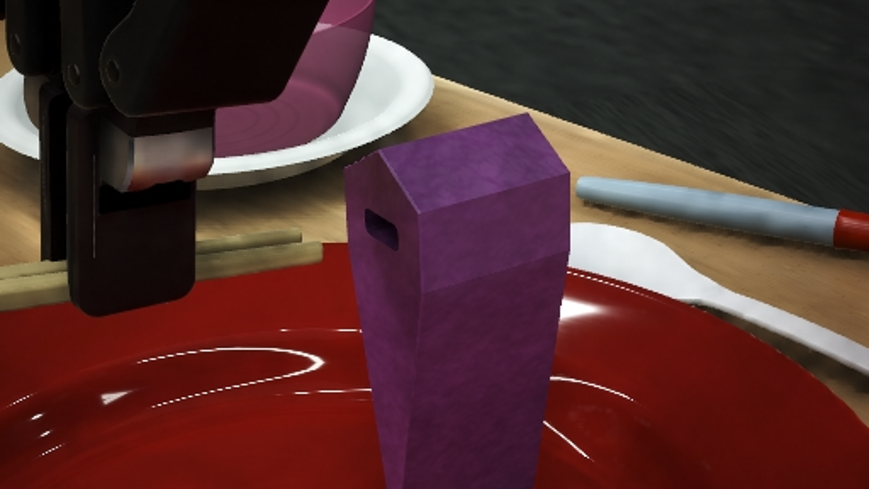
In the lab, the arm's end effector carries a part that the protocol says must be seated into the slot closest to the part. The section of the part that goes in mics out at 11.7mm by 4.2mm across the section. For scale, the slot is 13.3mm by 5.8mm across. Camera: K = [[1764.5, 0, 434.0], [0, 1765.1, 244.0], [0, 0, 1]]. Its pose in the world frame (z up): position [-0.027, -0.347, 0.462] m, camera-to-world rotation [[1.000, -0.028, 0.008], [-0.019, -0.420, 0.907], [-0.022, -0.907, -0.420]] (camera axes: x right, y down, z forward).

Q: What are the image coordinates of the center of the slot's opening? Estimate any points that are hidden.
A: (381, 229)
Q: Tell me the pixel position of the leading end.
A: (308, 245)
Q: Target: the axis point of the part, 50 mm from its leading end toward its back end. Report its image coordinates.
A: (69, 279)
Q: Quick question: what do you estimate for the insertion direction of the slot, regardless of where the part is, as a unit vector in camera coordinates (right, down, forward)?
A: [0.85, -0.24, 0.47]
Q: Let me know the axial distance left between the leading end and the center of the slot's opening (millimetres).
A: 19 mm
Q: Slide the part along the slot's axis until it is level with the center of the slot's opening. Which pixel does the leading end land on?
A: (390, 222)
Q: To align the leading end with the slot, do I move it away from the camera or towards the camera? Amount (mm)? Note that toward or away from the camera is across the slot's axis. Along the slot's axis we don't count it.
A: Away, 5 mm
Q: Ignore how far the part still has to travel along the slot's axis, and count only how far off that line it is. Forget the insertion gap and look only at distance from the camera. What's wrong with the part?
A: Too close to the camera.
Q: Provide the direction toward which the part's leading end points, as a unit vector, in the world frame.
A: [0.82, 0.55, -0.15]
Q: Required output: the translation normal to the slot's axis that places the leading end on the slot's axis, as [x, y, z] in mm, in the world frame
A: [-2.0, 3.4, -3.0]
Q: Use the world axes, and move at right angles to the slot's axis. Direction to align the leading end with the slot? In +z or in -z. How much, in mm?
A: -z, 3 mm
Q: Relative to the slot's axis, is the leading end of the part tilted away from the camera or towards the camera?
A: Away
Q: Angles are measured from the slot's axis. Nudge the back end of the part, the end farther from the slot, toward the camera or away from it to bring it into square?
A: Away from it
